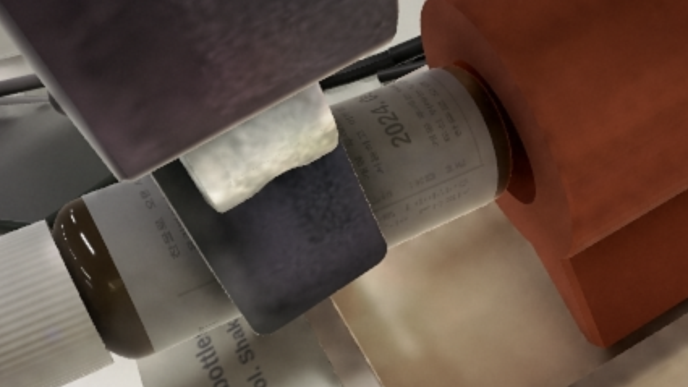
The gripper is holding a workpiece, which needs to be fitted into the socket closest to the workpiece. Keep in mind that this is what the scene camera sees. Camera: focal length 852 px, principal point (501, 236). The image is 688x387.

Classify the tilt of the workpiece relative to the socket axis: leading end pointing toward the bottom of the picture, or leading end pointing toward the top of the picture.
Down
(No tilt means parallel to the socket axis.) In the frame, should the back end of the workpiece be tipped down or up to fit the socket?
down
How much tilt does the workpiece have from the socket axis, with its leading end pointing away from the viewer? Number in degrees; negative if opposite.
+11
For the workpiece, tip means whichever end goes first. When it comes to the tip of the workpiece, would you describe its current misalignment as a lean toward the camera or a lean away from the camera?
Away
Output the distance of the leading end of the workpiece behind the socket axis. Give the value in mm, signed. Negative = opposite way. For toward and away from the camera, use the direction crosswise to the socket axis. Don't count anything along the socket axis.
-1.5
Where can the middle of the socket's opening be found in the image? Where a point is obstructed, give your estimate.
(492, 133)
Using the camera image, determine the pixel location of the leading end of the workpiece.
(476, 130)
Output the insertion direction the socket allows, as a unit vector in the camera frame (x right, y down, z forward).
[0.85, -0.48, 0.22]
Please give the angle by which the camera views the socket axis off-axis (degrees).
74°
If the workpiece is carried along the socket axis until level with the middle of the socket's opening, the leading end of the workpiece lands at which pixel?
(489, 123)
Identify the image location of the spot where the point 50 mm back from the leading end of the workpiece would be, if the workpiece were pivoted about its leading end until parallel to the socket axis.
(198, 278)
